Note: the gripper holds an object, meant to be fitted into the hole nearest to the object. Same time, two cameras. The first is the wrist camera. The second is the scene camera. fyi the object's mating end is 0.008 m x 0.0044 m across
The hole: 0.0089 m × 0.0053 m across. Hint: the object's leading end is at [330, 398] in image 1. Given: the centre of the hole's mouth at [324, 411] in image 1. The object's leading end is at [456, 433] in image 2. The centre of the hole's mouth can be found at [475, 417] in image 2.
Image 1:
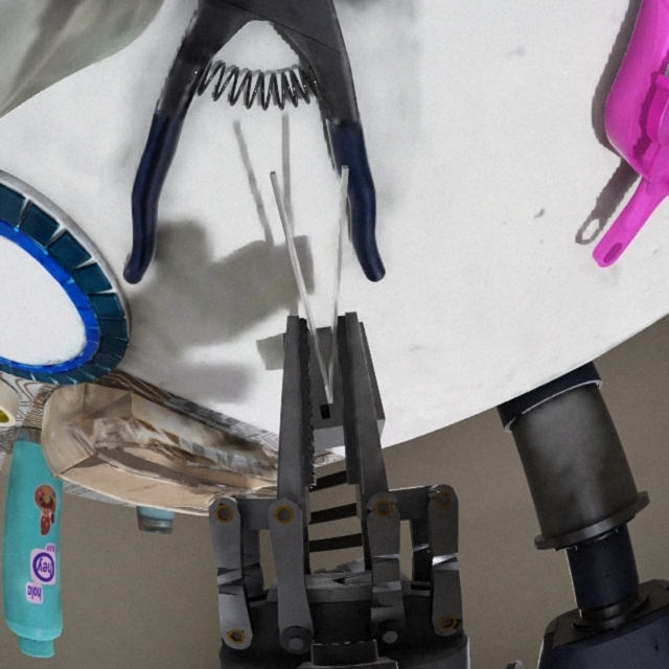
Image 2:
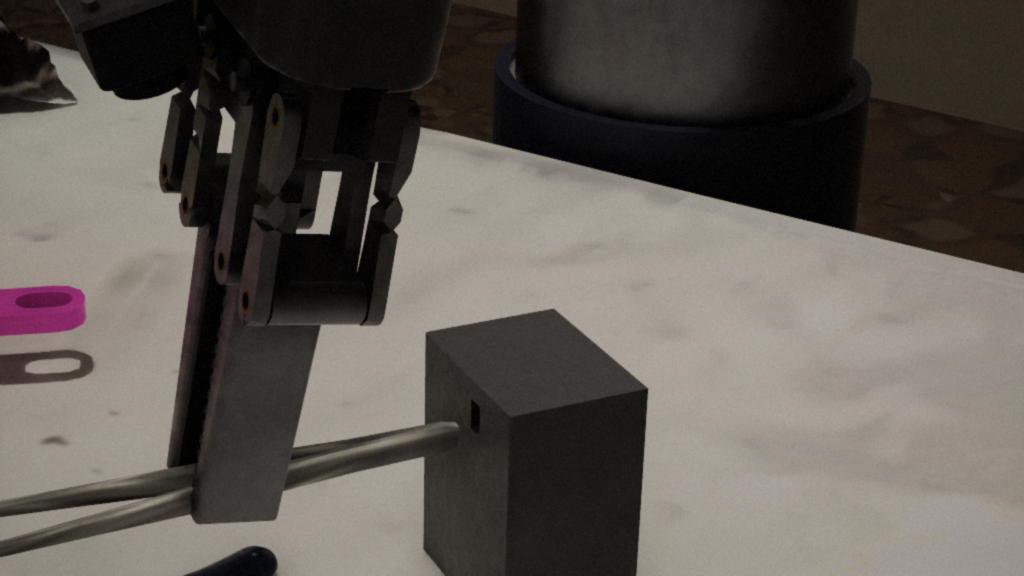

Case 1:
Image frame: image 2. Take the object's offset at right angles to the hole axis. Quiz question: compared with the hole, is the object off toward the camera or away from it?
Away from it
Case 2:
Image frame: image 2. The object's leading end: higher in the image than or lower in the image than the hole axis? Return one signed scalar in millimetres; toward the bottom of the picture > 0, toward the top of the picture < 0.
3.1
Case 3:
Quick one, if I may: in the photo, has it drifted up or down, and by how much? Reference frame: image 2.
Down, 3.1 mm
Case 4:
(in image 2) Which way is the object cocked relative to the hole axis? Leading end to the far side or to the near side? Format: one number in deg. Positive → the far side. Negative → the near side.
-1
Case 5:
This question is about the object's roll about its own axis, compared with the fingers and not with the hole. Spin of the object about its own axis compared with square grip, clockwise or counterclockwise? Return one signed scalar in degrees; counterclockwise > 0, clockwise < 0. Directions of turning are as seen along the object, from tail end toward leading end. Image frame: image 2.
1
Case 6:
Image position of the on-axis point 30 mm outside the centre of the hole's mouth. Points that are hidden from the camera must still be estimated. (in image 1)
[320, 388]
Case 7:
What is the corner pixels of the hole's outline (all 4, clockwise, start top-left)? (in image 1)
[319, 405], [328, 403], [330, 417], [321, 419]
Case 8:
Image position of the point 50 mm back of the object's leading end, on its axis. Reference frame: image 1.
[325, 350]
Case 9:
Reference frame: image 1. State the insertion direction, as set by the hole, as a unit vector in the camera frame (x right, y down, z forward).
[0.04, 0.57, 0.82]
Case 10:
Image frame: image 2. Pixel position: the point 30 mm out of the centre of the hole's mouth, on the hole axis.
[369, 439]
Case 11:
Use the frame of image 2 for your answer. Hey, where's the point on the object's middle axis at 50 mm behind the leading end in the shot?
[277, 471]
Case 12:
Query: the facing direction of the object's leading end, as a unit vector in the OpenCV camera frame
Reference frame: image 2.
[0.90, -0.16, 0.40]
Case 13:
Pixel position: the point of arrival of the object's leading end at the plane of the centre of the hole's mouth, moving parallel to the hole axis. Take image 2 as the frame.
[468, 431]
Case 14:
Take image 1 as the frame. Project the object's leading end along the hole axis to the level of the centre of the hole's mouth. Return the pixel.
[330, 400]
